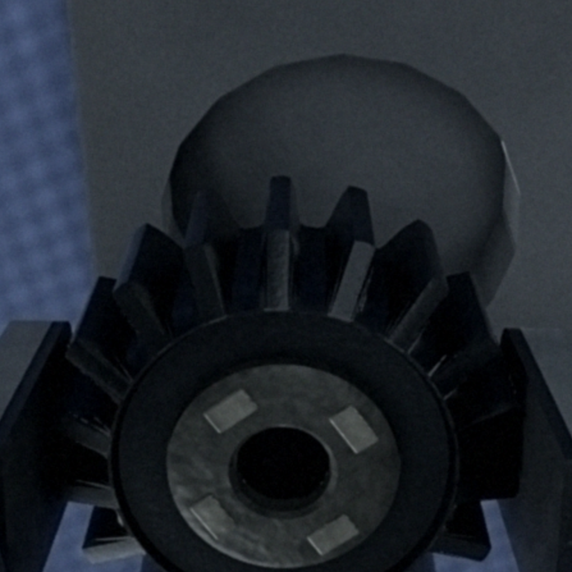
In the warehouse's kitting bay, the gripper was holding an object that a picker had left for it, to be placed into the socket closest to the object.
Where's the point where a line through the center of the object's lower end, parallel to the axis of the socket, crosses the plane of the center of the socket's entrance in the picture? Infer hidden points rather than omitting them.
x=286, y=237
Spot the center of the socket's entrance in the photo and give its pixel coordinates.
x=340, y=225
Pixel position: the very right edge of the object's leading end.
x=499, y=369
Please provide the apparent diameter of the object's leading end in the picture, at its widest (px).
420
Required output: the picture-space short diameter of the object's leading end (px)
380
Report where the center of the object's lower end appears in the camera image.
x=285, y=376
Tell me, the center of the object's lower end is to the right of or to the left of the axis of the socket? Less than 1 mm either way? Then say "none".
Left
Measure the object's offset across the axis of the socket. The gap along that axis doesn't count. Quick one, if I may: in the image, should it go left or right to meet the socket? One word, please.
right
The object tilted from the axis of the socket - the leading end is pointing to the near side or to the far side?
Far side
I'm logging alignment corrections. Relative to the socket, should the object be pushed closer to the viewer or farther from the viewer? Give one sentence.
It should be pushed closer to the viewer.
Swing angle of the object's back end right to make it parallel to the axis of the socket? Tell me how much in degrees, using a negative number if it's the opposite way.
0.3
